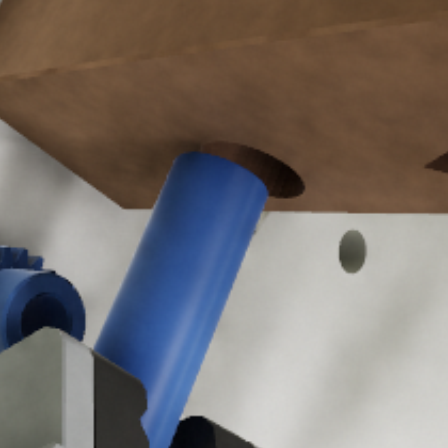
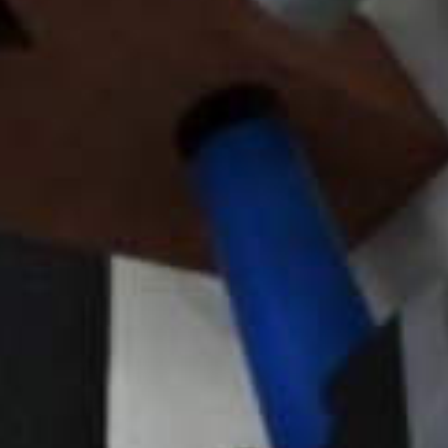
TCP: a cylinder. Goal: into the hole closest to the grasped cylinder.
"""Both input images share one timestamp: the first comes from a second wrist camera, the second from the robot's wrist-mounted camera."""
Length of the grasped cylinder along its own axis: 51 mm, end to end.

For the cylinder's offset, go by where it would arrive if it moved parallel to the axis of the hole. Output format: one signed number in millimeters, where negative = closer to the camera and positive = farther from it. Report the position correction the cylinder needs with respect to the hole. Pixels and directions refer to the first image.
-1.2
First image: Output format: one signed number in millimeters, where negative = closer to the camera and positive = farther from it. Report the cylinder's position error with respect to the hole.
1.2
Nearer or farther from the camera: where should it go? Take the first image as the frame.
nearer
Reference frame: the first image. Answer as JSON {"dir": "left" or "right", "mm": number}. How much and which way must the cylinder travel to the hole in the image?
{"dir": "right", "mm": 3.7}
